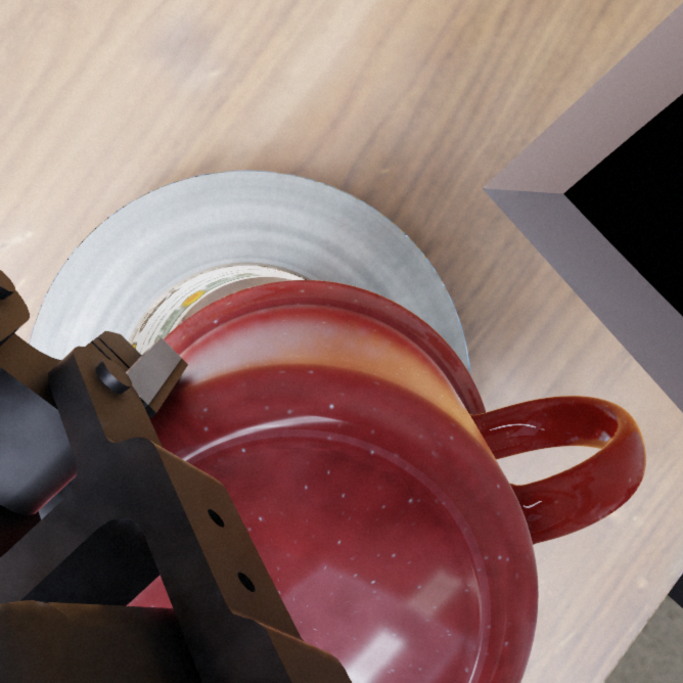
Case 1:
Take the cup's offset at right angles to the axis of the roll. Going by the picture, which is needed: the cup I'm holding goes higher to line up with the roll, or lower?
higher
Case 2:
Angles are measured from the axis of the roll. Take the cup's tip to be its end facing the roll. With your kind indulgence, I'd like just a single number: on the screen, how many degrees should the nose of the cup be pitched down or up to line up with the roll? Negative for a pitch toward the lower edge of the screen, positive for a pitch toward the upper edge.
-10.3°
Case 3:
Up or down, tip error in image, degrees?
Up 10.3°
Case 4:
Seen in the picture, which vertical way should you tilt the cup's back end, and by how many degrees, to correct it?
Up, 10.3°
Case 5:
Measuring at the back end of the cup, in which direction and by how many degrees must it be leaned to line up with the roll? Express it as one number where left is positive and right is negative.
+3.9°
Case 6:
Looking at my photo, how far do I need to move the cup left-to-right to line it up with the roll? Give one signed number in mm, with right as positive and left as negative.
-25.0 mm
